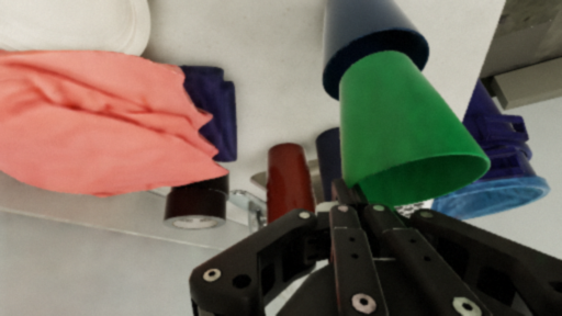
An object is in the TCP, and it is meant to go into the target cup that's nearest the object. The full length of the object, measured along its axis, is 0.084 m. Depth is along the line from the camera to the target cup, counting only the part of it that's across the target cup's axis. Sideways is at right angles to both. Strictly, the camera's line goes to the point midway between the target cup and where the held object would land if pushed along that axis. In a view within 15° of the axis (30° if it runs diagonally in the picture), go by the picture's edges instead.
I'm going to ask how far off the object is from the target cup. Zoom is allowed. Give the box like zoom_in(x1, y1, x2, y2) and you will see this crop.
zoom_in(200, 0, 470, 270)
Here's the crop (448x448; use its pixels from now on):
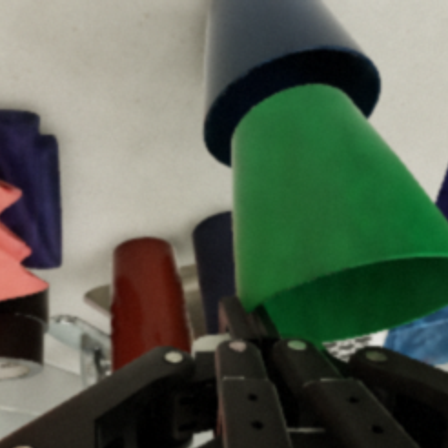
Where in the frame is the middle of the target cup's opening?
(288, 119)
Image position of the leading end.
(289, 131)
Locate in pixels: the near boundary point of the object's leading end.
(277, 91)
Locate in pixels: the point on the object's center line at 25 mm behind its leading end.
(305, 177)
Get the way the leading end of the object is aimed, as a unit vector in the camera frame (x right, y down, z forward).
[-0.10, -0.88, 0.47]
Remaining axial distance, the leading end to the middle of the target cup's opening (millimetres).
15.7 mm
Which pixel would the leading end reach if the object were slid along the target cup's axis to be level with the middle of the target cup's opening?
(281, 105)
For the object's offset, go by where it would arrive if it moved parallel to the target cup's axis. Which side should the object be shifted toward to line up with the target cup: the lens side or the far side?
the far side
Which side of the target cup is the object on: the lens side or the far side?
the lens side
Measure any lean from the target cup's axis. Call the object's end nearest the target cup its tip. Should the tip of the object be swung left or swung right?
It should be swung right.
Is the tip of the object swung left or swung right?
It's swung left.
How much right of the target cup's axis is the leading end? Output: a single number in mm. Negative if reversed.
-0.9
